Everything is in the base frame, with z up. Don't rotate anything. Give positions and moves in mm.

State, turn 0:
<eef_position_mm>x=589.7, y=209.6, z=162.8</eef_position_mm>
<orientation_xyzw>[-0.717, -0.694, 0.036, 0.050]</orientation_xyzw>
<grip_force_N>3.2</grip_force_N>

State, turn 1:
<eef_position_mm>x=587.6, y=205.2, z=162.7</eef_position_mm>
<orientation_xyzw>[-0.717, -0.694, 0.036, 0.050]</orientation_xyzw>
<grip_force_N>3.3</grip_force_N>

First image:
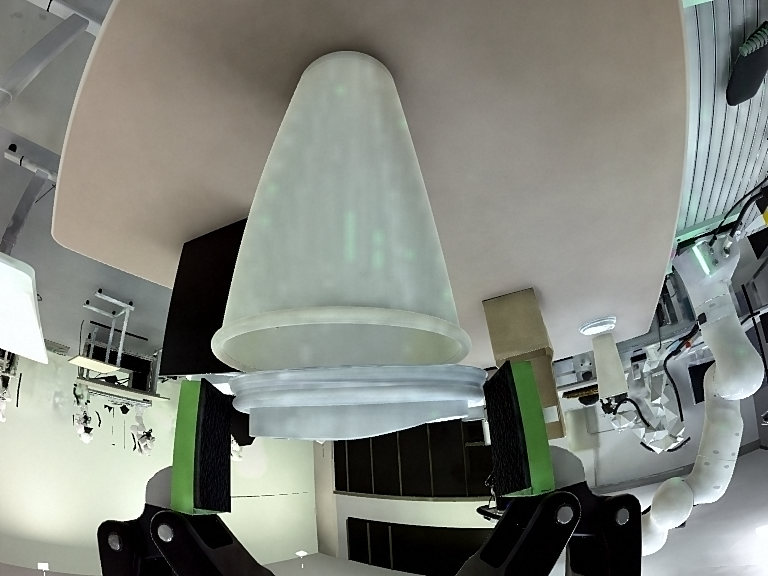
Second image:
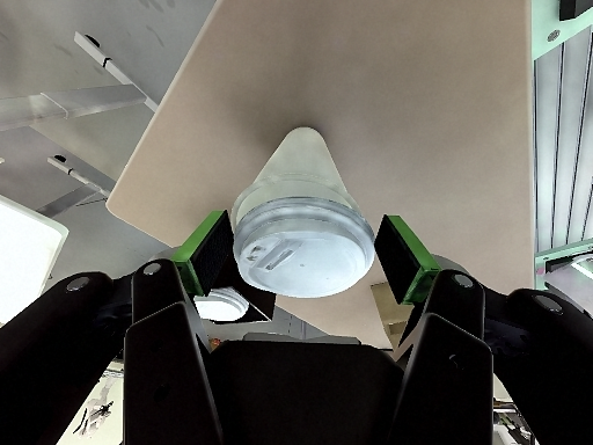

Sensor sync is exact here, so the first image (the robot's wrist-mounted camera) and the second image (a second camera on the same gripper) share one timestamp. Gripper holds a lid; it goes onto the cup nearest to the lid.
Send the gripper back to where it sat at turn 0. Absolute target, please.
x=589.7, y=209.6, z=162.8
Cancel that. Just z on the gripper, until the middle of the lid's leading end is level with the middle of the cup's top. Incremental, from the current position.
x=0.0, y=0.0, z=-7.6
